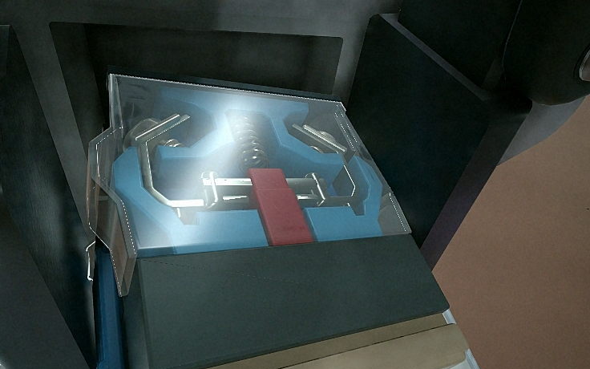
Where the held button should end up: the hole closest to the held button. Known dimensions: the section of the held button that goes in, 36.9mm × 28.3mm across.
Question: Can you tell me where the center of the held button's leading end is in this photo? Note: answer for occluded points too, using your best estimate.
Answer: (212, 148)
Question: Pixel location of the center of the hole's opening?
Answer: (210, 123)
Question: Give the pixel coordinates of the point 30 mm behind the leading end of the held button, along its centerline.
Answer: (264, 330)
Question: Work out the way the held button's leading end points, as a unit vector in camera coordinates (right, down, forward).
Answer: [-0.33, -0.79, 0.52]
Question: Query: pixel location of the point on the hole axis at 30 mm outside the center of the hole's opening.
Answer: (225, 272)
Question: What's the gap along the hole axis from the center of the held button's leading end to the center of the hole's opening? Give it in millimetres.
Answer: 6.1 mm
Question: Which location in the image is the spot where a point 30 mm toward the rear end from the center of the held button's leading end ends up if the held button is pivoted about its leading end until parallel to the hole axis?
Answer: (229, 321)
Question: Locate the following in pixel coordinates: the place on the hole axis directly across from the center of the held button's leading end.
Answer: (212, 145)
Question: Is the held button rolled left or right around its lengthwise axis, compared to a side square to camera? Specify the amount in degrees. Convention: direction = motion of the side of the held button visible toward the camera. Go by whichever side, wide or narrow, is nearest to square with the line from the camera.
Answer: right, 24°
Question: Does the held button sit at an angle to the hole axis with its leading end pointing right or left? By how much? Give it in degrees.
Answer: left, 7°
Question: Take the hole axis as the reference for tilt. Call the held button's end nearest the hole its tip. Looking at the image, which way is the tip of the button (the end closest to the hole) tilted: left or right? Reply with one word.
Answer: left
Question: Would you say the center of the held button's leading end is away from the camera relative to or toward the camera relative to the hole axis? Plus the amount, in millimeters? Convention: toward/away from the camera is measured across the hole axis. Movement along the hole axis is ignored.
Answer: away, 0.5 mm
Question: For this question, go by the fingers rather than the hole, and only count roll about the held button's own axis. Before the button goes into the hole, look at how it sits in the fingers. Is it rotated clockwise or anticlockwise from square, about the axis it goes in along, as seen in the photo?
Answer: It's rotated clockwise from square.
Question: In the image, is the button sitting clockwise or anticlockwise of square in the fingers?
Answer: clockwise
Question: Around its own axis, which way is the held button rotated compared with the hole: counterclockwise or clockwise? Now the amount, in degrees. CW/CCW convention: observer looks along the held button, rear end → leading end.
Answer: clockwise, 13°
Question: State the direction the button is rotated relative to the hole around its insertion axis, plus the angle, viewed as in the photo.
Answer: clockwise, 13°
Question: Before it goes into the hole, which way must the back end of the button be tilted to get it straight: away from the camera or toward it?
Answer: The back end must be tilted 10° toward the camera.
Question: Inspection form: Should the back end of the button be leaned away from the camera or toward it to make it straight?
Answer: The back end should be leaned 10° toward the camera.
